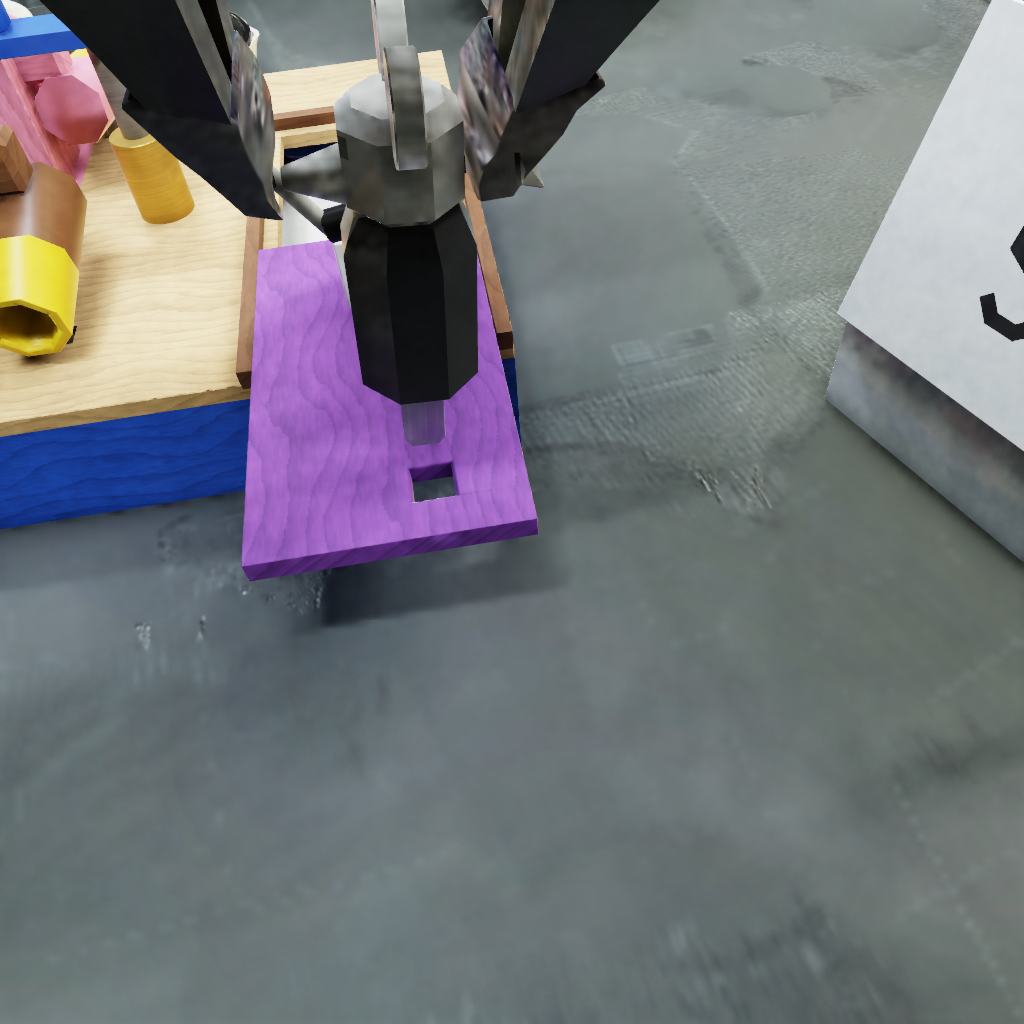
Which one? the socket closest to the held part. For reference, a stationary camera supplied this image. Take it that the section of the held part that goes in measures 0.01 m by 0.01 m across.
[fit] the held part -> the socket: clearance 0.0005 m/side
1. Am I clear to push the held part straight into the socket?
No. Tilt the held part's top 5° left and 3° to the far side, pivoting on its lower end. Shift the held part 4.6 mm to the near side. Then guide it straight in.
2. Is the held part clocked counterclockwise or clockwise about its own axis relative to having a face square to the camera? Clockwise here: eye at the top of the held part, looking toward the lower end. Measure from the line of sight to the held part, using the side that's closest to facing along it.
Counterclockwise
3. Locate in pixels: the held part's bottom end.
(424, 434)
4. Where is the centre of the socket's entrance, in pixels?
(432, 480)
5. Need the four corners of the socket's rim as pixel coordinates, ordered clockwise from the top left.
(407, 467), (452, 460), (457, 493), (411, 501)
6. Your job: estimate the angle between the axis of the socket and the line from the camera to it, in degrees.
42°
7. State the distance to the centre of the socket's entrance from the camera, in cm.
22.7 cm
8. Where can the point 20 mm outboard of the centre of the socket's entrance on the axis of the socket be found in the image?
(421, 425)
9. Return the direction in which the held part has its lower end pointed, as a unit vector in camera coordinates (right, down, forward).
[-0.02, 0.61, 0.79]
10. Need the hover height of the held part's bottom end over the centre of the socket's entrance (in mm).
12.2 mm
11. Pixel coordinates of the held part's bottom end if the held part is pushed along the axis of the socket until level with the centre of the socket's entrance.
(430, 467)
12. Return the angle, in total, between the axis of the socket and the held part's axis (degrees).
5°
